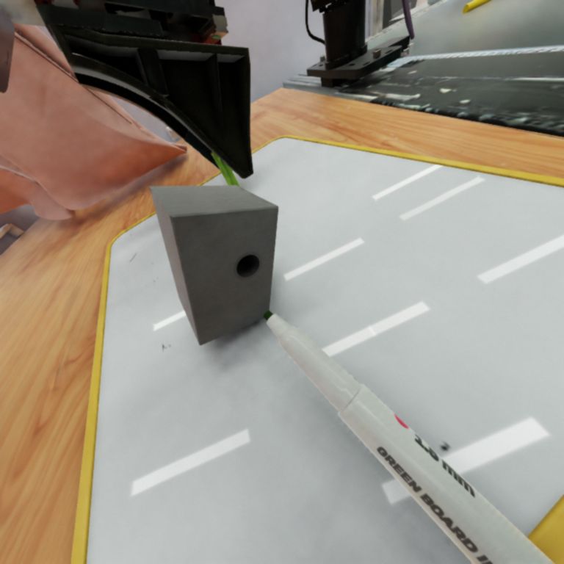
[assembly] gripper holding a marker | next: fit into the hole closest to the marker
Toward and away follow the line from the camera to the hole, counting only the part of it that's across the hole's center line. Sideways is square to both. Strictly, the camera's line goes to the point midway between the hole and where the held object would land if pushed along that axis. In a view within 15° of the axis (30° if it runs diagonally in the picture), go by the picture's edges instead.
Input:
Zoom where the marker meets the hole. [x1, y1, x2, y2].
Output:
[140, 180, 340, 380]
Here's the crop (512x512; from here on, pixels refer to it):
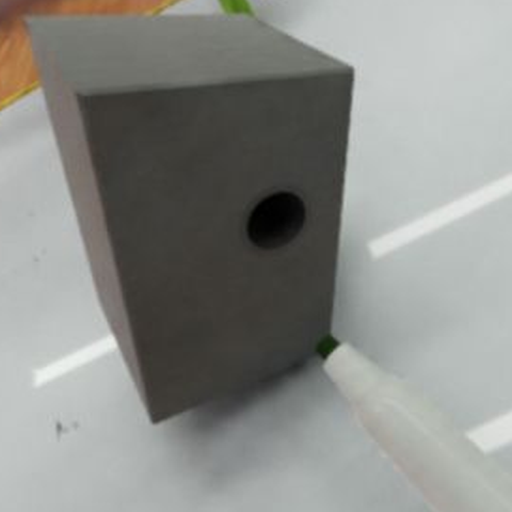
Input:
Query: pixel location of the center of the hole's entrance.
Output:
[277, 221]
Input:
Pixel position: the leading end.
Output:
[324, 343]
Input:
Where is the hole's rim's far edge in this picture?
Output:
[292, 239]
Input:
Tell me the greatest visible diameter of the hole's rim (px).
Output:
65 px
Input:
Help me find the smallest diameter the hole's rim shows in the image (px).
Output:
50 px
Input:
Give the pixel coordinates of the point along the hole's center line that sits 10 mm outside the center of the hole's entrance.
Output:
[308, 252]
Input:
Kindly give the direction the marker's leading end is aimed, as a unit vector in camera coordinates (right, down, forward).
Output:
[-0.68, -0.57, 0.46]
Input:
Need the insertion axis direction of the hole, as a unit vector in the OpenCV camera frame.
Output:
[-0.58, -0.52, 0.62]
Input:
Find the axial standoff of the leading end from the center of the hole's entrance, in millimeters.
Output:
25.9 mm
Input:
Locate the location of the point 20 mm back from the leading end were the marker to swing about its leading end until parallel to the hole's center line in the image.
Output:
[427, 465]
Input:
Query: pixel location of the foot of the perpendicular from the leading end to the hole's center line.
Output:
[369, 313]
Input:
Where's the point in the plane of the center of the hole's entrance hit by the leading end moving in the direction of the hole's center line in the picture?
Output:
[238, 242]
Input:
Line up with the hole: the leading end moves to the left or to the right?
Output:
Right
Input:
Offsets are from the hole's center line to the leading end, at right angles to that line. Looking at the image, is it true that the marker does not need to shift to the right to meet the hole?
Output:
No
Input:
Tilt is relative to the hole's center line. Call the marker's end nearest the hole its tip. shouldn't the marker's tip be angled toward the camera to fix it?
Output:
no
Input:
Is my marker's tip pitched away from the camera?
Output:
No.
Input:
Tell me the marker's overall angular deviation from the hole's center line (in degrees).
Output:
11 degrees
